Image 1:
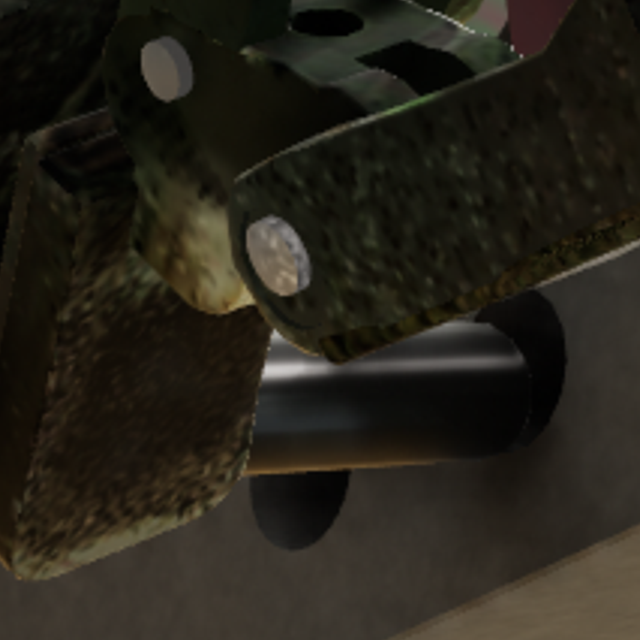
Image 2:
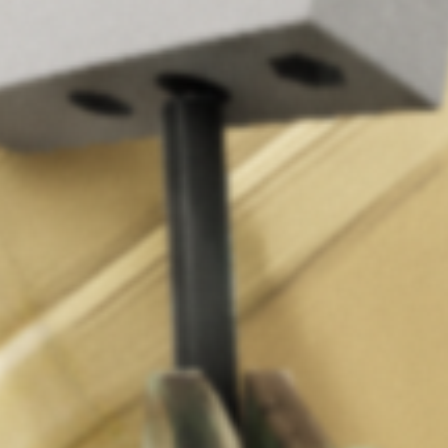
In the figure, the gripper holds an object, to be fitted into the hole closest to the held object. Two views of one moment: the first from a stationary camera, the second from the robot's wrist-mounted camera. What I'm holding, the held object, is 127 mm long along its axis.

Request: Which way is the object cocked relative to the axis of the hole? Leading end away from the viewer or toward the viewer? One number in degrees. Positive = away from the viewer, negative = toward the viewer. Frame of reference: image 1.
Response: 14.6
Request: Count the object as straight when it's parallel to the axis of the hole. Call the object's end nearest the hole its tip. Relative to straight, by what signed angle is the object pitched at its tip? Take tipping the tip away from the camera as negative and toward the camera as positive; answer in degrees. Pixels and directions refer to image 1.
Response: -14.6°
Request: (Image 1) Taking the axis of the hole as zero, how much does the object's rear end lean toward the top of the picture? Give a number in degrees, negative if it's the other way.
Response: -8.2
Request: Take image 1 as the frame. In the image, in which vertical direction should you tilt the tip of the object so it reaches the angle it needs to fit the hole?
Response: Down
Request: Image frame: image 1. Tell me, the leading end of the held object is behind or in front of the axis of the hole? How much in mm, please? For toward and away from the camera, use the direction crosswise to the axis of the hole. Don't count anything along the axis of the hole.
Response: behind, 0.9 mm
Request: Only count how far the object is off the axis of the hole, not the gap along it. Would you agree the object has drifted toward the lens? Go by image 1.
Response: No
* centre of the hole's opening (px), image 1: (511, 369)
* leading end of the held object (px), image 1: (488, 390)
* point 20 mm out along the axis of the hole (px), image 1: (314, 329)
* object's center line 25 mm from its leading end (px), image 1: (291, 400)
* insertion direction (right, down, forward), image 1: [0.72, 0.13, 0.68]
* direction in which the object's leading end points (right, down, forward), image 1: [0.55, -0.05, 0.83]
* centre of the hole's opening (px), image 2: (192, 88)
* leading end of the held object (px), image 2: (190, 98)
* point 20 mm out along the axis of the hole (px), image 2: (165, 200)
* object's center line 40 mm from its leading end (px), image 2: (205, 334)
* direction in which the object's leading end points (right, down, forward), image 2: [-0.04, -1.00, 0.00]
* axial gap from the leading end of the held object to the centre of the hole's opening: 1.1 mm
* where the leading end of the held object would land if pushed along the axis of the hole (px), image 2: (192, 92)
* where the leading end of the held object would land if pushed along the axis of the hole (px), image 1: (499, 392)
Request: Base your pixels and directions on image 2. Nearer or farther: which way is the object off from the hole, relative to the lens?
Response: Farther
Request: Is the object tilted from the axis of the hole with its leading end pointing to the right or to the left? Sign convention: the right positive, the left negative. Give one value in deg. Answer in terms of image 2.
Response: -16.7
